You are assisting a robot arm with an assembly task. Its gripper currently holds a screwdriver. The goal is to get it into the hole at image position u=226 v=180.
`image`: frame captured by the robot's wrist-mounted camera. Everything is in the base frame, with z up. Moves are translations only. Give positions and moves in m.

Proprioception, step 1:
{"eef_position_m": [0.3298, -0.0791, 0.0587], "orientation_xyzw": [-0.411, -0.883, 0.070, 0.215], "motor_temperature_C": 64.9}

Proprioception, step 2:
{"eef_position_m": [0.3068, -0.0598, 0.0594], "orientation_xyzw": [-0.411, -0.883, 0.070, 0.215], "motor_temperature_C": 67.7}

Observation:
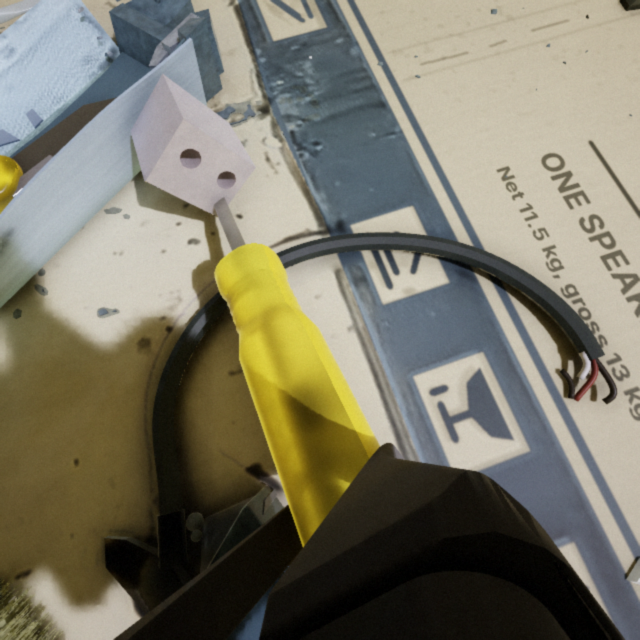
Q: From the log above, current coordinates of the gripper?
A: [0.3068, -0.0598, 0.0594]

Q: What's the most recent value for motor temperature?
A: 67.7 C

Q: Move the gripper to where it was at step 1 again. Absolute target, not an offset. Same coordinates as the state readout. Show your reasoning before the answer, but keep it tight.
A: Now at [0.3068, -0.0598, 0.0594]
Move by [0.0230, -0.0193, -0.0007]
x: 0.3068 + 0.0230 = 0.3298
y: -0.0598 - 0.0193 = -0.0791
z: 0.0594 - 0.0007 = 0.0587
Answer: [0.3298, -0.0791, 0.0587]
